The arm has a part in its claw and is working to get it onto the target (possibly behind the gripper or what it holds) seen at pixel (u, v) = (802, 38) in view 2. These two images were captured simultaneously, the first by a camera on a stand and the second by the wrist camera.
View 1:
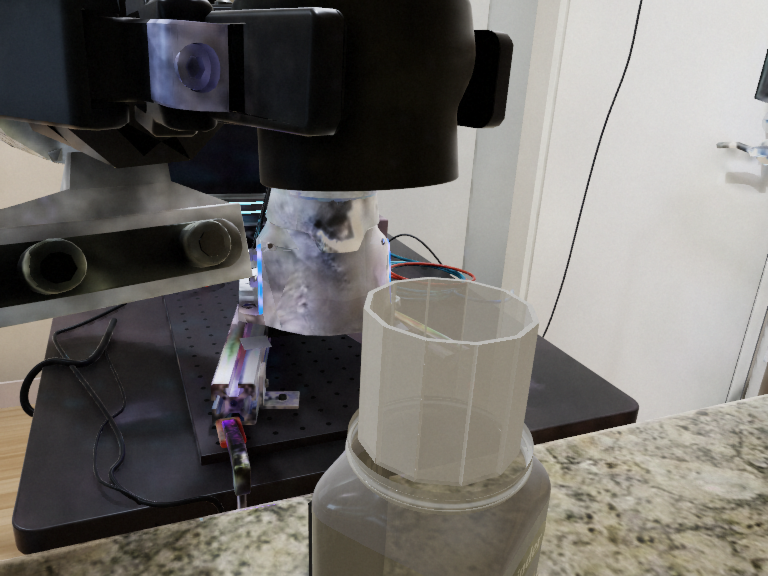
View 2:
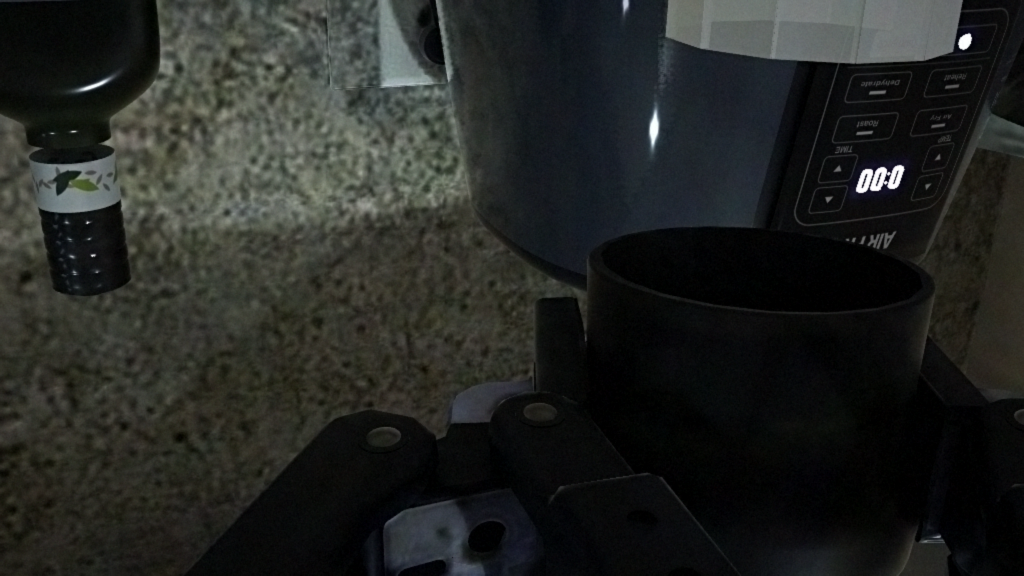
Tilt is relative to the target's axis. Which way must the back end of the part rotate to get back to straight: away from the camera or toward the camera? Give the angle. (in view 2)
Away from the camera, 6°
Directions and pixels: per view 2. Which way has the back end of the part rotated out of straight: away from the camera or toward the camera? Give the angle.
Toward the camera, 6°
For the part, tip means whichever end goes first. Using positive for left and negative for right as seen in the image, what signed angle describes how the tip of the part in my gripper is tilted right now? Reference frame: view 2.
2°
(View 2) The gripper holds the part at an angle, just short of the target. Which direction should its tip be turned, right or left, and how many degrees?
Right, 2 degrees
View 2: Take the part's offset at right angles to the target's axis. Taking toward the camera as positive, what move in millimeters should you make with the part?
-25 mm
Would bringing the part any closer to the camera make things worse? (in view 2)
Yes
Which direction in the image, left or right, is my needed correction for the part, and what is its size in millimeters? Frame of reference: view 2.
Right, 2 mm
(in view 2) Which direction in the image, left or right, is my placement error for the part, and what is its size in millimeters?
Left, 2 mm
